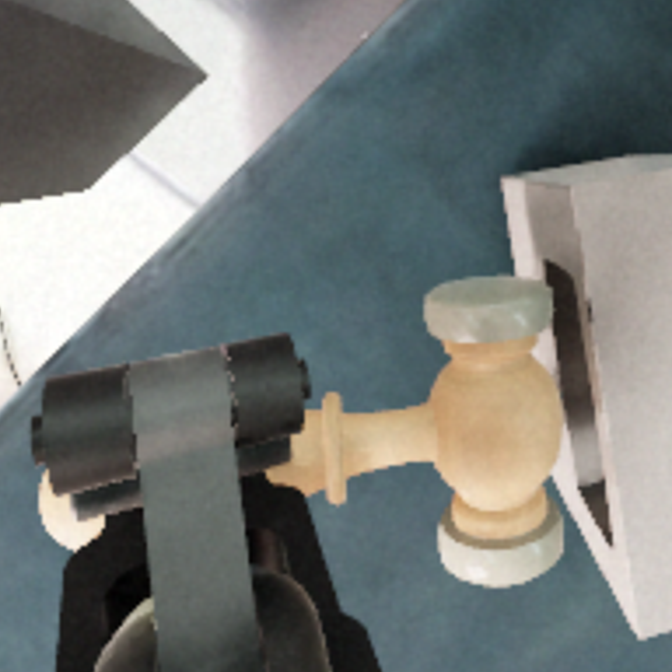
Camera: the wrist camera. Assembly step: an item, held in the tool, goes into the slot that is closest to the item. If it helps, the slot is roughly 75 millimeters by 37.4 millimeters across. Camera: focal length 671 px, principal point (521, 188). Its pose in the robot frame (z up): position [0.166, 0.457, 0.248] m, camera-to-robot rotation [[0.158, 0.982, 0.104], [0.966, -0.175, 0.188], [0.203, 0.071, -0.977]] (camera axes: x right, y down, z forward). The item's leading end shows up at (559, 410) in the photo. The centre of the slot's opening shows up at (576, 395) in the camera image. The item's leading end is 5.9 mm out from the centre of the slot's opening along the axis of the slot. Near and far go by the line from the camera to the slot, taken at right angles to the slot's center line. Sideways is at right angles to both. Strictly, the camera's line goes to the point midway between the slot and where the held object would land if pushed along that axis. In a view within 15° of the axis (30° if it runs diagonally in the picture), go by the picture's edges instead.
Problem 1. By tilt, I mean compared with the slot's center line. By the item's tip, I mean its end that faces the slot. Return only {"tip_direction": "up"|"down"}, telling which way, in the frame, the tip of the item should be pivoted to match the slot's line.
{"tip_direction": "up"}

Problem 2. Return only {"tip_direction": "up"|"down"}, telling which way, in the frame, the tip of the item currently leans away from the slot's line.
{"tip_direction": "down"}

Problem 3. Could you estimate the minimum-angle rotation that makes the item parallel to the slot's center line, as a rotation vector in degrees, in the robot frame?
[4, 0, 6]

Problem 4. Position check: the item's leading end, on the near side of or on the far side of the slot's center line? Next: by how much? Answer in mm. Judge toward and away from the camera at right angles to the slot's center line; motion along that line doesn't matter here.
Can't tell exactly from this view: somewhere between 10.0 mm to the near side and 10.0 mm to the far side. A closer look or another angle would help.

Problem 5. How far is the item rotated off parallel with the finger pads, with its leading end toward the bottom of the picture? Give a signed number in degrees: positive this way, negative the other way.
-1

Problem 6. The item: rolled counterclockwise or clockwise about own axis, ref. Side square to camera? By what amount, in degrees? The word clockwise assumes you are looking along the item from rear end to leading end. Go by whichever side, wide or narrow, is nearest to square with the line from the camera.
Clockwise, 23°

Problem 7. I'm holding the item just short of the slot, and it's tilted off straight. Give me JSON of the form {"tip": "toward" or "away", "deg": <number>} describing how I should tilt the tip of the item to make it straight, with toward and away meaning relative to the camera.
{"tip": "toward", "deg": 6}

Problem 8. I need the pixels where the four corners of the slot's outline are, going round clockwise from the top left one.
(540, 255), (574, 275), (617, 561), (576, 491)

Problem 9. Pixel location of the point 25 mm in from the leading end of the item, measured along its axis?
(469, 424)

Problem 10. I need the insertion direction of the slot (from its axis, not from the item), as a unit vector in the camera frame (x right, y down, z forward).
[0.97, -0.16, 0.19]

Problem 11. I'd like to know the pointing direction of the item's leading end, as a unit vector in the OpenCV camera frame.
[0.96, -0.07, 0.27]

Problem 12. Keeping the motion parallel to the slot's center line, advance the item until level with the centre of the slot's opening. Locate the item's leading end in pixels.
(579, 405)

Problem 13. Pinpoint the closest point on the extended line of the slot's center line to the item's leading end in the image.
(555, 400)

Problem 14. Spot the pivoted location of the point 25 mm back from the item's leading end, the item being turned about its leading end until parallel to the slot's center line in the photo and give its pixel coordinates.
(469, 431)
